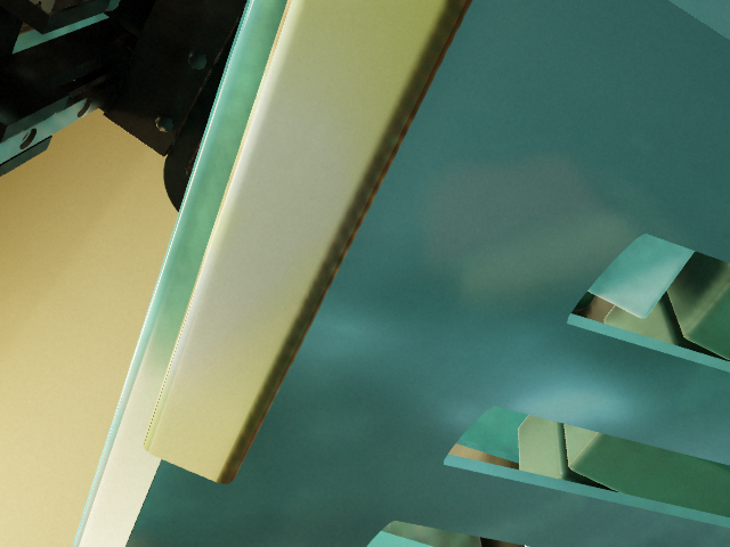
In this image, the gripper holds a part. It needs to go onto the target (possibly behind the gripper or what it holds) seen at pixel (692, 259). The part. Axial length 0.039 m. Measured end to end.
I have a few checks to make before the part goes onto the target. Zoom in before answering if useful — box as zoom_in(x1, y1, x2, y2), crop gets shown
zoom_in(500, 120, 730, 350)
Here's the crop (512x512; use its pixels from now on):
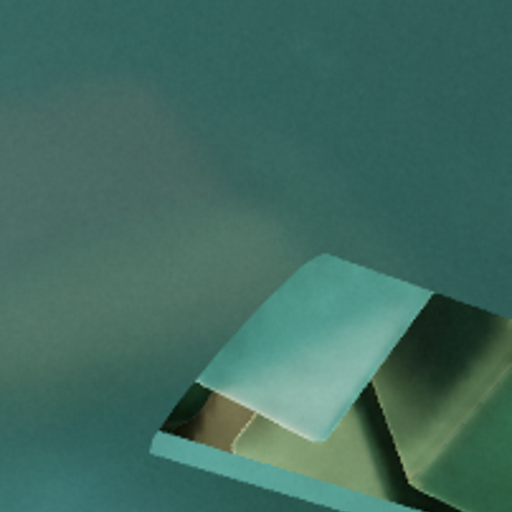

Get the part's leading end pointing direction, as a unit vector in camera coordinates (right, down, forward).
[0.89, 0.45, 0.04]

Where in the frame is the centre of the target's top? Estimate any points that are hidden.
[429, 312]

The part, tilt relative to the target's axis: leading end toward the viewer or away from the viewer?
Toward

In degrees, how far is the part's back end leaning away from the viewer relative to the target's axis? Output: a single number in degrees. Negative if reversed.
3

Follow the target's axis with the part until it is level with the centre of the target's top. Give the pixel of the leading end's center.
[406, 323]

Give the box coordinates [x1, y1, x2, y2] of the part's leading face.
[260, 159, 458, 450]

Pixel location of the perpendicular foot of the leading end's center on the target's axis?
[369, 282]

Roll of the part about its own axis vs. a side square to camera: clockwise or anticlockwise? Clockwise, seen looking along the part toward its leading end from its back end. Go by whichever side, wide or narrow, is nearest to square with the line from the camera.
Clockwise

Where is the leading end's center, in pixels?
[347, 294]

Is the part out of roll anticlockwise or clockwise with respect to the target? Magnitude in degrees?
8° anticlockwise

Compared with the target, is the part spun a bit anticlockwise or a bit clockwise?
anticlockwise

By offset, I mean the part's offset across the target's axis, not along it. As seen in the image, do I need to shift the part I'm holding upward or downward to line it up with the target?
upward

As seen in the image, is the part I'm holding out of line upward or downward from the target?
downward

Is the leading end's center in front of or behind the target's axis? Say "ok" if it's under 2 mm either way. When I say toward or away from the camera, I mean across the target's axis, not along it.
Behind

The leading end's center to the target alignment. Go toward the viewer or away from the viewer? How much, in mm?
3 mm toward

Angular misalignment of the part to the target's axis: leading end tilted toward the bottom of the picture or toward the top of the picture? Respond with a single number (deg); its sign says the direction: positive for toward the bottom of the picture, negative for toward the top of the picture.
1

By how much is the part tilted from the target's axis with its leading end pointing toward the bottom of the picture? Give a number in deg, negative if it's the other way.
1
